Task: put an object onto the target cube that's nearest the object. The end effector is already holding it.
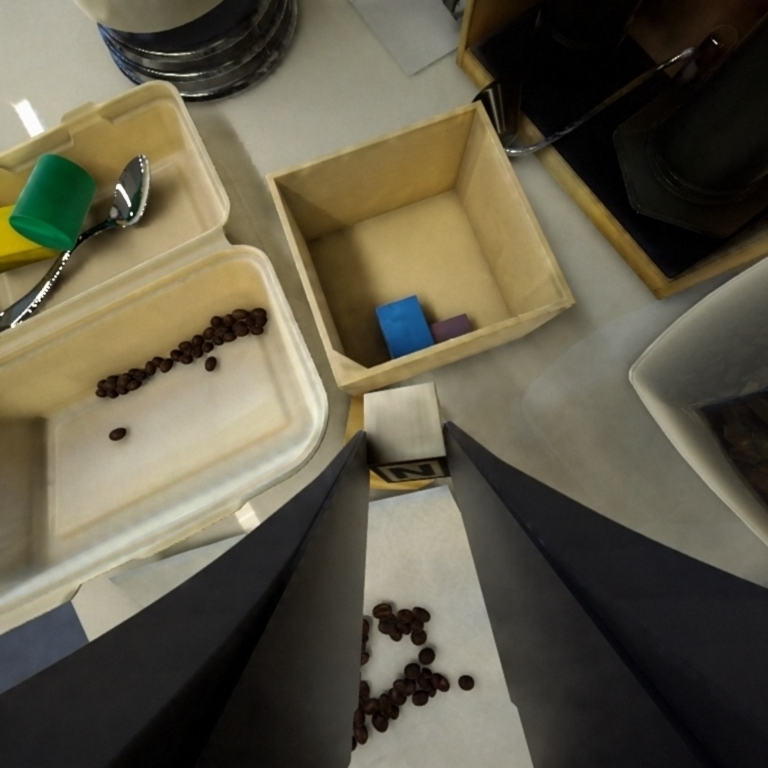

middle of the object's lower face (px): [416, 447]
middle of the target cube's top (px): [415, 455]
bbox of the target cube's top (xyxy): [387, 427, 443, 483]
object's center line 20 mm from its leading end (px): [407, 431]
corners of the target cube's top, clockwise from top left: [387, 431], [437, 427], [443, 478], [392, 483]
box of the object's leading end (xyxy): [384, 413, 453, 484]
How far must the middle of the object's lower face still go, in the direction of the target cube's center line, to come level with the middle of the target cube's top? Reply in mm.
Hard to tell when looking along the axis: roughly 27 to 44 mm. A look from the side would help.
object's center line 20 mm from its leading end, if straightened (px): [420, 453]
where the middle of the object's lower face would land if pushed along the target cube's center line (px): [411, 441]
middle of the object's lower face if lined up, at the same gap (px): [421, 464]
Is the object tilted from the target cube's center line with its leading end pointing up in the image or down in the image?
down
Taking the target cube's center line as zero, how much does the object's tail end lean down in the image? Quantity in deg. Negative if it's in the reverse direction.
-24
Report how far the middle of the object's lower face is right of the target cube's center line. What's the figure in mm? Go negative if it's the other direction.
-2.0
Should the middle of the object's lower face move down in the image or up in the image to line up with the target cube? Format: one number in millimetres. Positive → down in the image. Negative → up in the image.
7.7
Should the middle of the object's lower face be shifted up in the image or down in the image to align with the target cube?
down
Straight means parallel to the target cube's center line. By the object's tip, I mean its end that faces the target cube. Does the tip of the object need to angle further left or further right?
Further left
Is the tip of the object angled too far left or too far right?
Too far right
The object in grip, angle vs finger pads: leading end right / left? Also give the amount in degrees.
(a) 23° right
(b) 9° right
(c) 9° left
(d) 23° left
b
